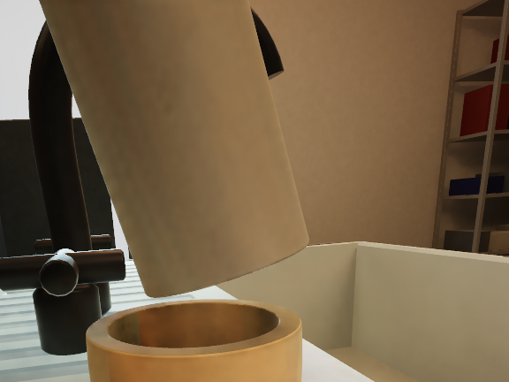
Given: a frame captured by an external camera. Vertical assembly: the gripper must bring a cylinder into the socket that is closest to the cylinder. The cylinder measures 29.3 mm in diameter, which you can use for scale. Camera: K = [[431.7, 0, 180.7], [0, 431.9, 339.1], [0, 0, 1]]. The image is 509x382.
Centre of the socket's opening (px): [192, 320]
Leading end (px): [225, 269]
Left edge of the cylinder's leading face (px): [147, 294]
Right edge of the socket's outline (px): [278, 316]
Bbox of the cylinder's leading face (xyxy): [146, 241, 309, 299]
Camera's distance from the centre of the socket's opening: 8.3 cm
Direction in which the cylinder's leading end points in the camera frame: [0.32, 0.91, 0.25]
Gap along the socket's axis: 10.2 mm
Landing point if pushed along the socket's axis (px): [227, 325]
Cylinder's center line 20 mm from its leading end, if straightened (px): [221, 145]
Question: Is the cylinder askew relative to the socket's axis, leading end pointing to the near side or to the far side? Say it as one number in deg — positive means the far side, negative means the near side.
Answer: -1
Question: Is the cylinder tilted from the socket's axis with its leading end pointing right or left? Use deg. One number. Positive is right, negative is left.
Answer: 15
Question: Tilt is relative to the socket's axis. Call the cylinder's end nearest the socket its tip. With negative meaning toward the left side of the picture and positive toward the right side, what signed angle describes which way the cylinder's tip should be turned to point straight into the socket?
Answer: -15°
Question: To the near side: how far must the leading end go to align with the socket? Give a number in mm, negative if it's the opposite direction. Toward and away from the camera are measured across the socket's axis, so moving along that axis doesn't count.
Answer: -4.2
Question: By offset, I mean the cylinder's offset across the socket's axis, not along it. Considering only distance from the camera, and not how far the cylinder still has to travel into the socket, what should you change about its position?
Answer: Move it farther from the camera
